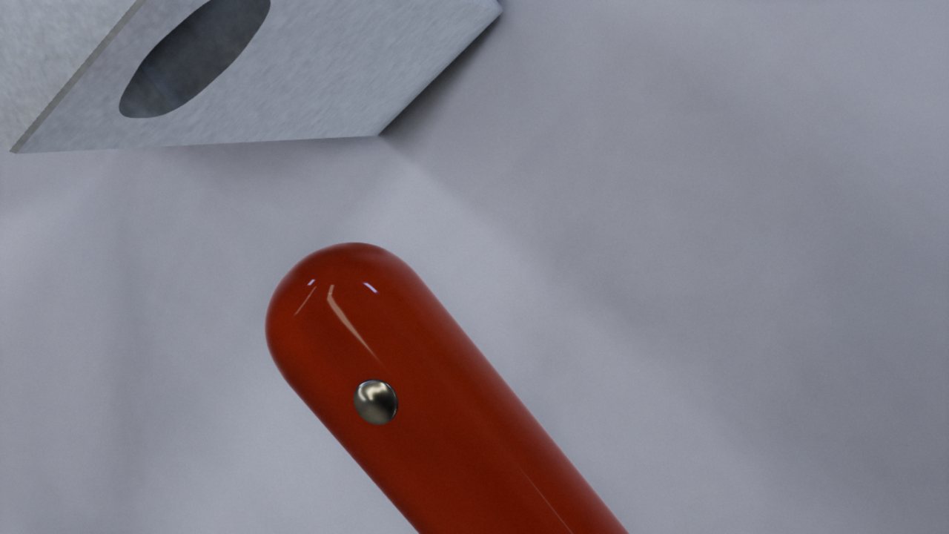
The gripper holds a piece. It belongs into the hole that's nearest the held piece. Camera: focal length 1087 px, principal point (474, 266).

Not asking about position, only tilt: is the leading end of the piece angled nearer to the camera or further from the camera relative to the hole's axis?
Nearer

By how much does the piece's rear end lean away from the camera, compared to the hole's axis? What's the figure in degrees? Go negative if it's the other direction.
4.6

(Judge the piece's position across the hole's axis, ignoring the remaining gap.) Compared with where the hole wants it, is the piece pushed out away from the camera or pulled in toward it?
Pushed out

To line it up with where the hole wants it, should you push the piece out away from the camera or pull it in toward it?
Pull in

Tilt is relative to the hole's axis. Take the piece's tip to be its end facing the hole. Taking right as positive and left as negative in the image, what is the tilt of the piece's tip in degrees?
-2.0°

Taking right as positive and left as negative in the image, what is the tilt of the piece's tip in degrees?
-2.0°
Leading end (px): (297, 263)
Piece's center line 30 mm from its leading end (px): (480, 477)
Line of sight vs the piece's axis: 82.1°
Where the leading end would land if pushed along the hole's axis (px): (164, 95)
